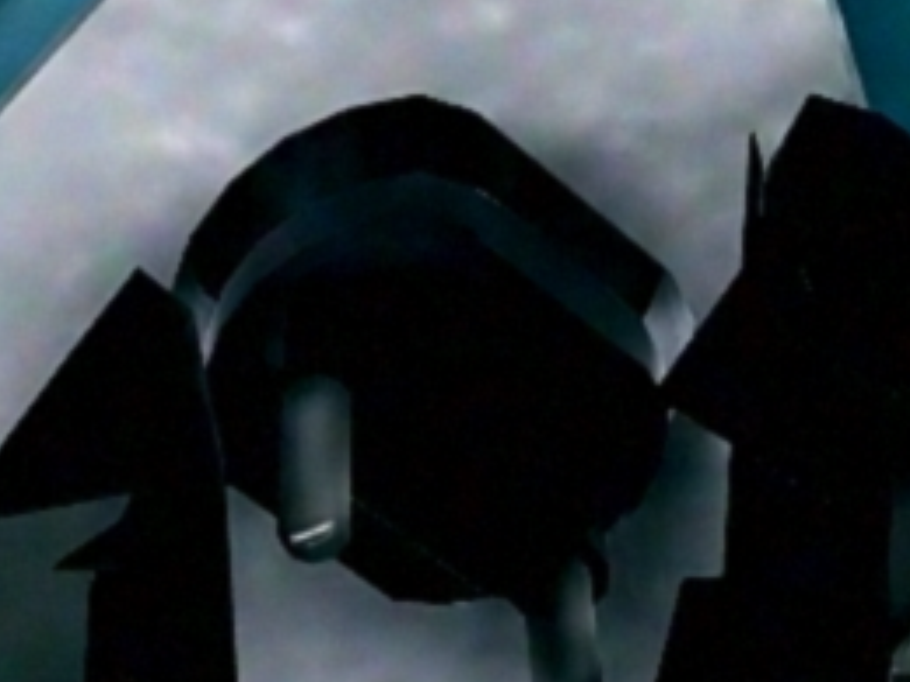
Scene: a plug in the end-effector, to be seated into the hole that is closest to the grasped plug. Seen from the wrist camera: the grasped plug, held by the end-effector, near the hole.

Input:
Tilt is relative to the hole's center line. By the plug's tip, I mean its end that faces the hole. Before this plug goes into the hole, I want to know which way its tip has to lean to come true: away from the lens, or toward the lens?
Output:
Away from the lens
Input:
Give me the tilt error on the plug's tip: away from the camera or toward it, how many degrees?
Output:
Toward the camera, 5°
